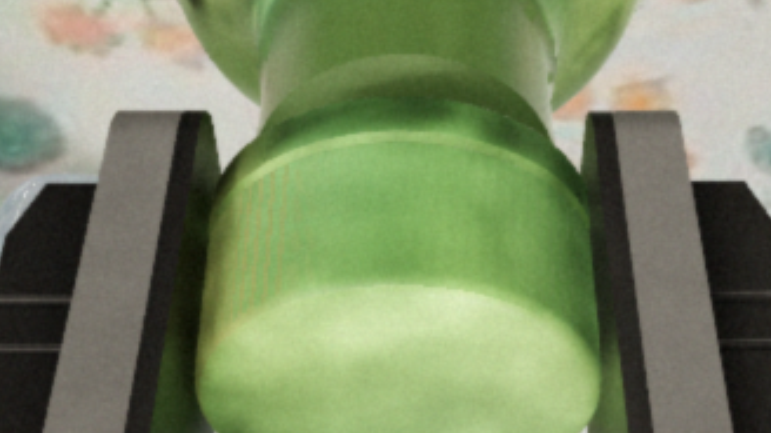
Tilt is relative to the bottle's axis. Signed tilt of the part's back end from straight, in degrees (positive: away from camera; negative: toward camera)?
+10.5°
